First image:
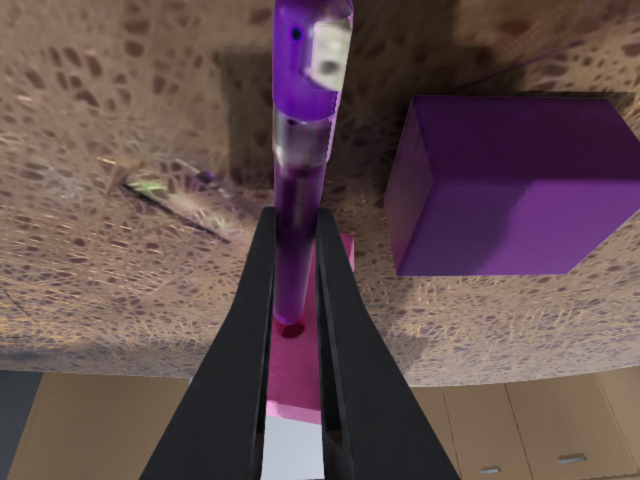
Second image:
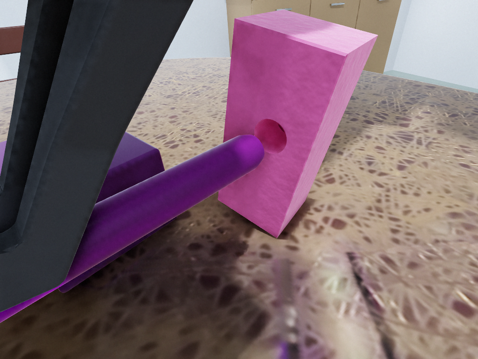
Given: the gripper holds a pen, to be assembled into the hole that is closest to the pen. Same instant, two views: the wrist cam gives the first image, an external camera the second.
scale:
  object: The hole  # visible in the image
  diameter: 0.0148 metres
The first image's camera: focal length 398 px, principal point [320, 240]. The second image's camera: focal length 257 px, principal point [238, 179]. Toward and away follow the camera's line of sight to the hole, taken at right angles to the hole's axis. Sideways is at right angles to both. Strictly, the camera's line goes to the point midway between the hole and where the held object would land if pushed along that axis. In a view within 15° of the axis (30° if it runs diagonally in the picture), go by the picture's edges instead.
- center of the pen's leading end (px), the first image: [287, 313]
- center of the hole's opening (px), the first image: [290, 323]
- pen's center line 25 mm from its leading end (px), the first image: [290, 287]
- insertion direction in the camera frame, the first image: [0.08, 0.56, 0.82]
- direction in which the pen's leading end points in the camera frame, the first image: [-0.10, 0.56, 0.82]
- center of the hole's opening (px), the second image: [269, 136]
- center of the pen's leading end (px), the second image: [253, 148]
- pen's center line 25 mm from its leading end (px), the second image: [198, 178]
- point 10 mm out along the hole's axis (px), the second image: [256, 147]
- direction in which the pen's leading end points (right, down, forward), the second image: [0.72, -0.43, 0.54]
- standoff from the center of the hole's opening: 11.4 mm
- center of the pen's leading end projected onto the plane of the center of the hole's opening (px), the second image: [269, 136]
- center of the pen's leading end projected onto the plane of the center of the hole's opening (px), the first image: [291, 323]
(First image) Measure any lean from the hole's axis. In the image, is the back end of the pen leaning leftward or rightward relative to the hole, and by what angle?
Rightward, 9.4°
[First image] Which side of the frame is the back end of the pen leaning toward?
Right
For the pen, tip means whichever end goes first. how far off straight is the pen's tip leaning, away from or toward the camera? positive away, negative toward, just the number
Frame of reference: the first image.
+3.8°
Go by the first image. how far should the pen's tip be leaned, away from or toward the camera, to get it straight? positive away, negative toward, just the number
-3.8°
